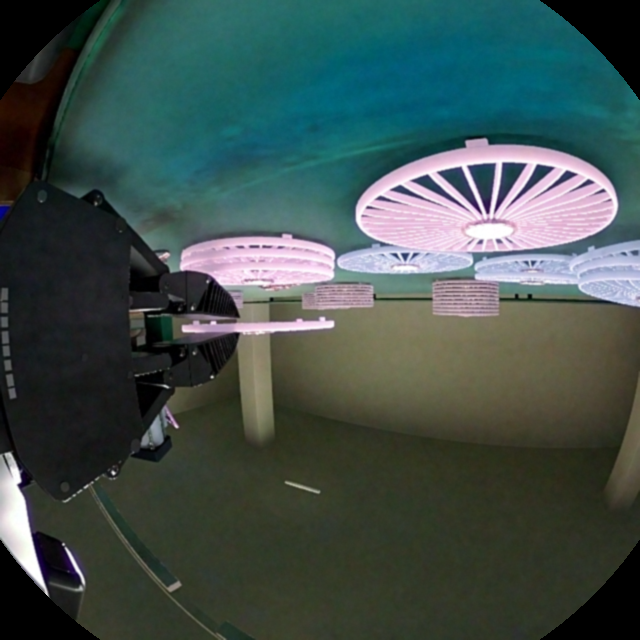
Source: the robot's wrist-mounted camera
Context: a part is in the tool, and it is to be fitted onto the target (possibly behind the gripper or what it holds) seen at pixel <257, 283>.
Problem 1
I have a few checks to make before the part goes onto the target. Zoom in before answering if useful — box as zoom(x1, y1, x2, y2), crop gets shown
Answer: zoom(160, 180, 370, 390)
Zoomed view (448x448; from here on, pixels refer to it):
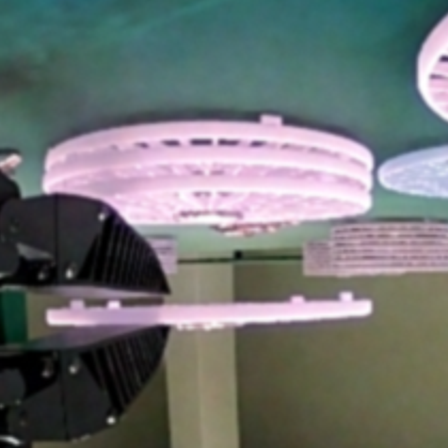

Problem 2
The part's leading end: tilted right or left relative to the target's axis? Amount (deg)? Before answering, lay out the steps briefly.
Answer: Leading end at (208, 298)
10 mm back along its center line: (209, 320)
If it were straight, that would be at (209, 320)
The difference has a component of 0.1 px right
At about 2.26 px/mm, that's 0.1 / 2.26 = 0.0 mm
Its back end leans asin(0.0 / 10) = 0° that way
=> 0°

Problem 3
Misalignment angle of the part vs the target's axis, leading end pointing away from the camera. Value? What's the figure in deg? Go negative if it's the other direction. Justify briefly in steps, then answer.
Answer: If it were straight, the part would be seen about 93° from end-on
It's seen about 89° from end-on
Its back end leans 93 - 89 = 4° closer to the camera, so its leading end points farther from the camera
=> 4

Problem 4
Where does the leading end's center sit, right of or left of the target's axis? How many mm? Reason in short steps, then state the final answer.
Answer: Leading end at (208, 298), target at (208, 220)
Gap along the axis ≈ 34.0 mm
Pushed straight on, it lands at (207, 220)
Its miss has a component of 0.4 px left
Scale that way ≈ 2.27 px/mm
Offset = 0.4 / 2.27 = 0.2 mm
=> Left, 0.2 mm

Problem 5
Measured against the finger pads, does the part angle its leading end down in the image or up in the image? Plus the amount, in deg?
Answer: Up, 89°

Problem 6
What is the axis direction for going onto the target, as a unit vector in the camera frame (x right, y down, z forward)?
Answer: [-0.01, -1.00, -0.05]

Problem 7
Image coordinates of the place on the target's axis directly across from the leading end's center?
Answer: (209, 298)

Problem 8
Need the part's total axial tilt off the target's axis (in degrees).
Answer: 3°
